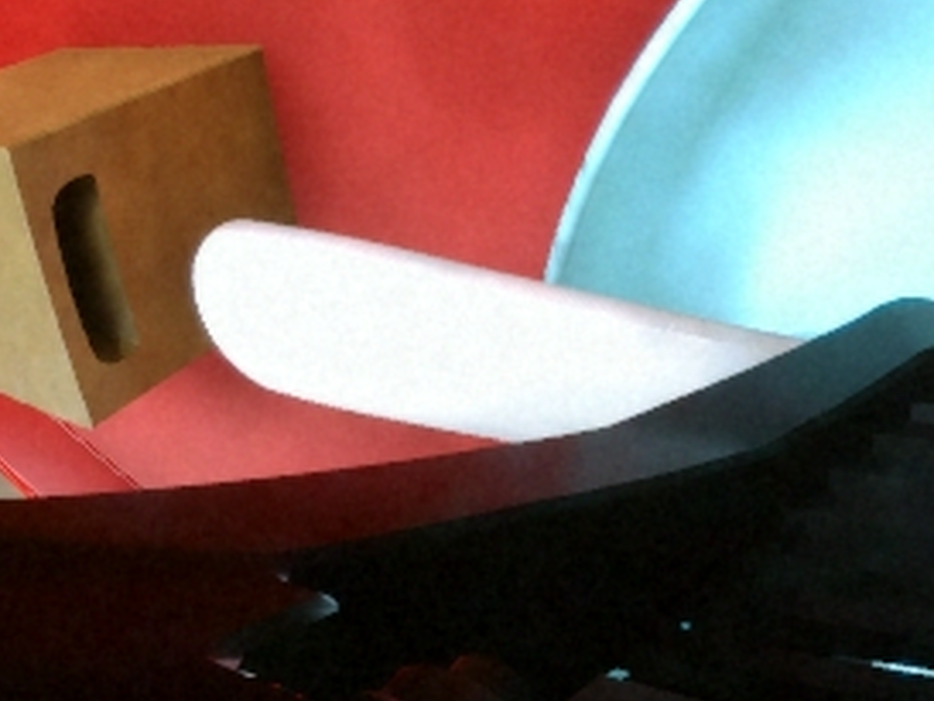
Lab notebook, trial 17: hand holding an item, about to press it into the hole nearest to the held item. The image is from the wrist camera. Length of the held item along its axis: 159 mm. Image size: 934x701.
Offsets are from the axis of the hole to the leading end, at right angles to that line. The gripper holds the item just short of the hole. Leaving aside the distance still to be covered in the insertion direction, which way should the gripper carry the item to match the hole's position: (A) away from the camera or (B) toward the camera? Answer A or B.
B
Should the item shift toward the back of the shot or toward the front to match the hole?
Toward the front
